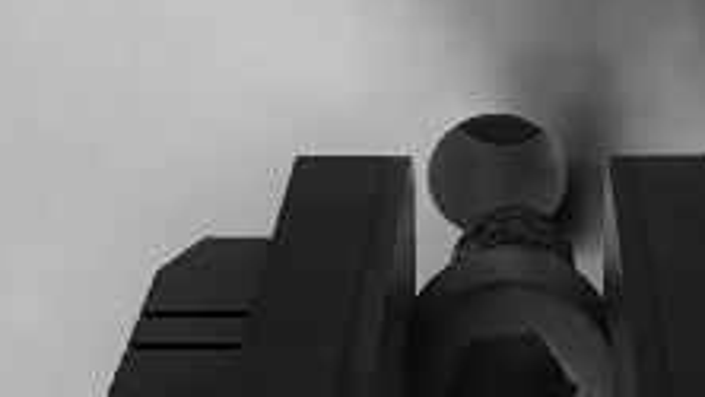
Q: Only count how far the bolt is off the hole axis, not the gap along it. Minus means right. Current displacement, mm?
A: -1.4 mm

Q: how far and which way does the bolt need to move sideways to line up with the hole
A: 1.4 mm left

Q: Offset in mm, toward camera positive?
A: -5.5 mm

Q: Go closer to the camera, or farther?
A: Closer.

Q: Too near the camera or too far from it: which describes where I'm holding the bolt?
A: Too far from it.

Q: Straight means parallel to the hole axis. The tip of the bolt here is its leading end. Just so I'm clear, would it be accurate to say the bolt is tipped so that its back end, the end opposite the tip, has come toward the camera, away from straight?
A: Yes

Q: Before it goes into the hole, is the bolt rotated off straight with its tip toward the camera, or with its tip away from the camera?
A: It's rotated with its tip away from the camera.
